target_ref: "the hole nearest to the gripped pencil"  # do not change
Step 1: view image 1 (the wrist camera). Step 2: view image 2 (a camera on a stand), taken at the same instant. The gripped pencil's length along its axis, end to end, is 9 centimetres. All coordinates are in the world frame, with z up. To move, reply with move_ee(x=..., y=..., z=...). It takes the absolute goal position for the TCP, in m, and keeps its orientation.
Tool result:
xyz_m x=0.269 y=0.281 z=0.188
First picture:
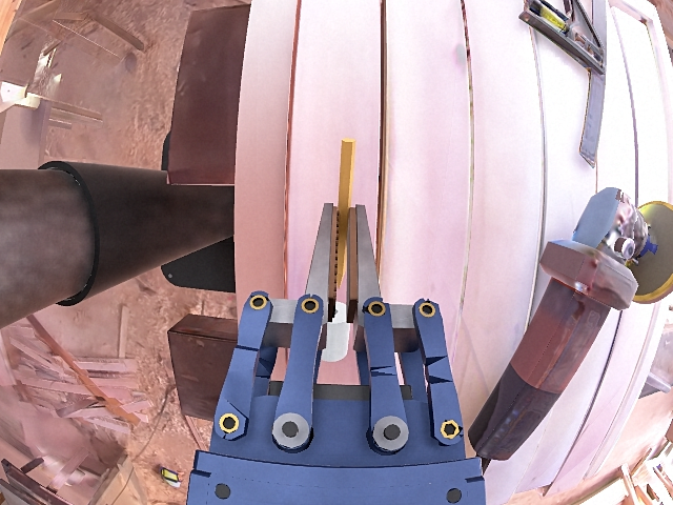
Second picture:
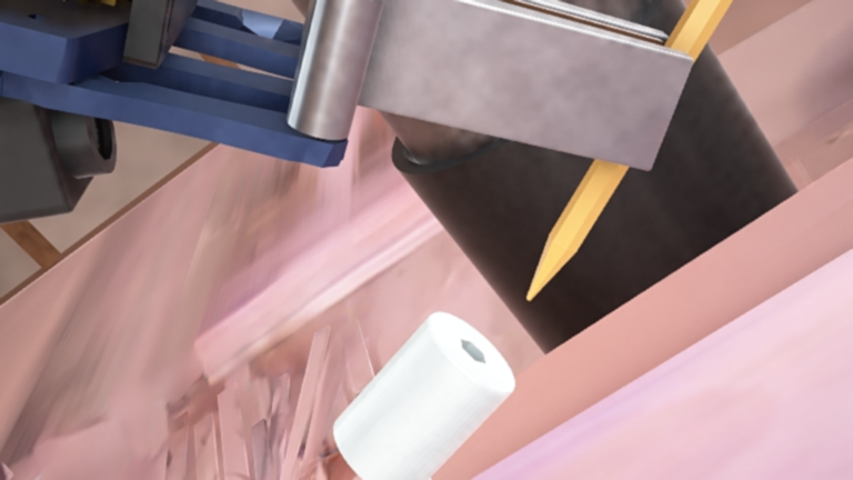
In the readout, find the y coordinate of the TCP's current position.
0.281 m
